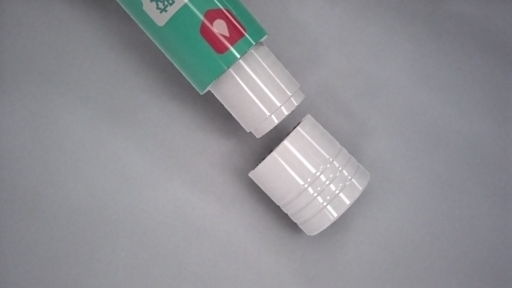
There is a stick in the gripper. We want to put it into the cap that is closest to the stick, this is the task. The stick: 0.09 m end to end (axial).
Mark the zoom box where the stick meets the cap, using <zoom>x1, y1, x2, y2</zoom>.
<zoom>140, 0, 390, 250</zoom>
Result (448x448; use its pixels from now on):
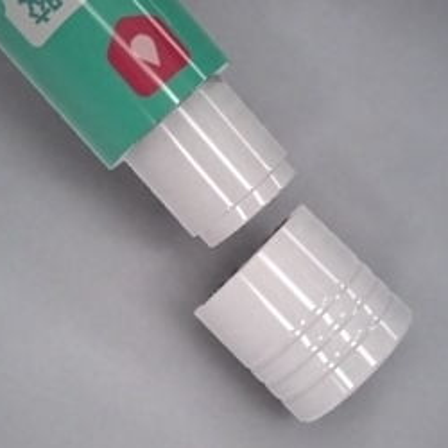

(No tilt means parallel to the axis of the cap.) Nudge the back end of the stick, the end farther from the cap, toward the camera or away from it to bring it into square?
Away from it

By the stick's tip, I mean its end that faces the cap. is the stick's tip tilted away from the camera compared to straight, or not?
yes

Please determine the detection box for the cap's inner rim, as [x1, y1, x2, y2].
[202, 213, 292, 303]

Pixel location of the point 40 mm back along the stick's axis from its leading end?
[78, 12]

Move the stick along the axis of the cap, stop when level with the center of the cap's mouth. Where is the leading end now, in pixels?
[275, 232]

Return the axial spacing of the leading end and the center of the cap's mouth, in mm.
4.9 mm

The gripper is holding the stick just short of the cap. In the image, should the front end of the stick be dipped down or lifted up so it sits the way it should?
up

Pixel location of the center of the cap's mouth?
[247, 258]

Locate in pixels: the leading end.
[252, 209]

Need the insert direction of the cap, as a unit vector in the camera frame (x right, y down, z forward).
[0.71, 0.71, -0.01]

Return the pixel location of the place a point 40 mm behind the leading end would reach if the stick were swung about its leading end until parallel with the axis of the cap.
[70, 29]

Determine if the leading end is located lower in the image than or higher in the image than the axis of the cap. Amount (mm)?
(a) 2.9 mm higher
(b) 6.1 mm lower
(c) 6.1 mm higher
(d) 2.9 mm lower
c

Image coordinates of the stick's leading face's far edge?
[248, 207]

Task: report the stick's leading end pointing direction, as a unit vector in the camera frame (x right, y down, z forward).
[0.66, 0.74, 0.10]
